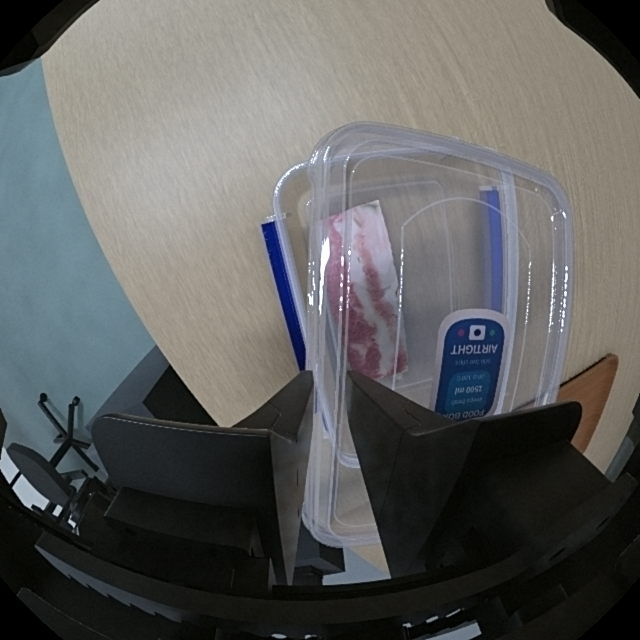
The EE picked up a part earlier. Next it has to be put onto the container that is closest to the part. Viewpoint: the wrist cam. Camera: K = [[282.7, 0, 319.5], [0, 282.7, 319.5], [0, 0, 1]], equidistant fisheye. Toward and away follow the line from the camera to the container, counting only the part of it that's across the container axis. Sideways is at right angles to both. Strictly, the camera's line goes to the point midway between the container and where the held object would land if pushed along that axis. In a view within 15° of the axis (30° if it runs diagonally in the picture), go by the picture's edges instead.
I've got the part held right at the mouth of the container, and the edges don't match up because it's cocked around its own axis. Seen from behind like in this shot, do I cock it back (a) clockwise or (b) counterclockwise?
b
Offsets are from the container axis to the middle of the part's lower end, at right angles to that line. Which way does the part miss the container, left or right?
right
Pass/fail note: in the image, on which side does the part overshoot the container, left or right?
Right
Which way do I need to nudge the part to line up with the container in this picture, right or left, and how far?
Left, 2.4 mm
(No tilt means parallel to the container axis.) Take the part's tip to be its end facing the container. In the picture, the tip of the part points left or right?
left
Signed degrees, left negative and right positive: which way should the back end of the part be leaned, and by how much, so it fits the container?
-11°
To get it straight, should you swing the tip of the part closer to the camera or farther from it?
closer
